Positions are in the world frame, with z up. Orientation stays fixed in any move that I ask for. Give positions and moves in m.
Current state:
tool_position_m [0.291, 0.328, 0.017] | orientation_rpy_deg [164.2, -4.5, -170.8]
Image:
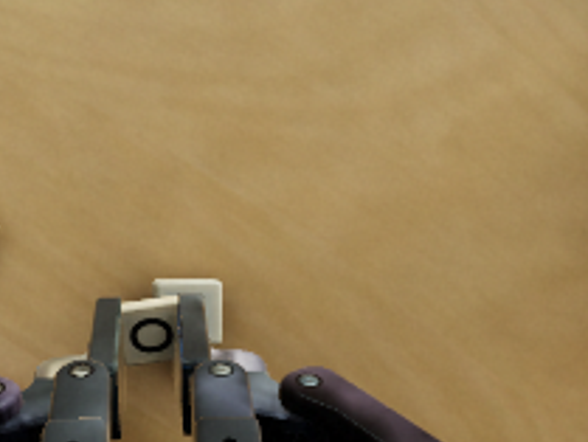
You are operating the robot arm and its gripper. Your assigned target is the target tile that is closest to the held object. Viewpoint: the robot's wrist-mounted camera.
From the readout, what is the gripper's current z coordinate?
0.017
